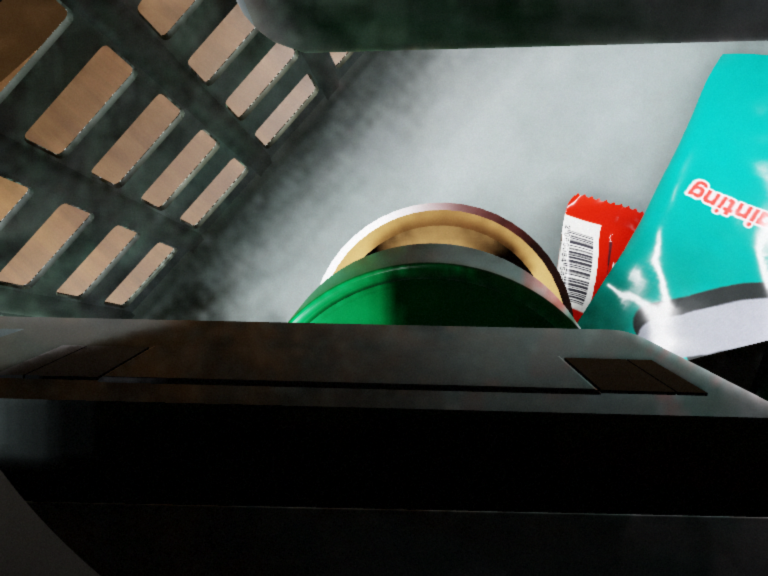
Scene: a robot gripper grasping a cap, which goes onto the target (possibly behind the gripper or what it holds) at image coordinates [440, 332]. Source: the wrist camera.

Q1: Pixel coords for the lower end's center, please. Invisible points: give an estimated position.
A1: (430, 404)
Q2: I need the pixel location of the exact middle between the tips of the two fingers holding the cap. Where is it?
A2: (431, 413)
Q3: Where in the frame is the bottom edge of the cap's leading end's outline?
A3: (432, 549)
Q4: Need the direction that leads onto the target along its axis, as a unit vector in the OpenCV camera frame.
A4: [0.09, 0.08, 0.99]
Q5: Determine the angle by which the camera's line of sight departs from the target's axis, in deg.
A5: 0.6°
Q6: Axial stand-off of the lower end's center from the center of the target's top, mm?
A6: Unclear from nearly end-on: about 2 to 17 mm. A look from the side would help.
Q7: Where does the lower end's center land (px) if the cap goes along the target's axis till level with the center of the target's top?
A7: (431, 399)
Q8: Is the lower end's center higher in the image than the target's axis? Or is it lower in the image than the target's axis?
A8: Lower
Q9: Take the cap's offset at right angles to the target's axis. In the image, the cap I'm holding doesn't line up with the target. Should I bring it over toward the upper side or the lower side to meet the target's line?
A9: upper
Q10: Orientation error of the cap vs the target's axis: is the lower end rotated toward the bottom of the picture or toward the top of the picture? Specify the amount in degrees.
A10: Can't tell exactly from this view: probably between 35.0° up and 39.0° down. A closer look or another angle would help.
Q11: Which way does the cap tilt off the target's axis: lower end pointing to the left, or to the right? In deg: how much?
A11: Hard to tell from this view: somewhere between 42.0° left and 32.0° right. A closer look or another angle would help.
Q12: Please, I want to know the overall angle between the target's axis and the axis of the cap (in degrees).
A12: 16.7°
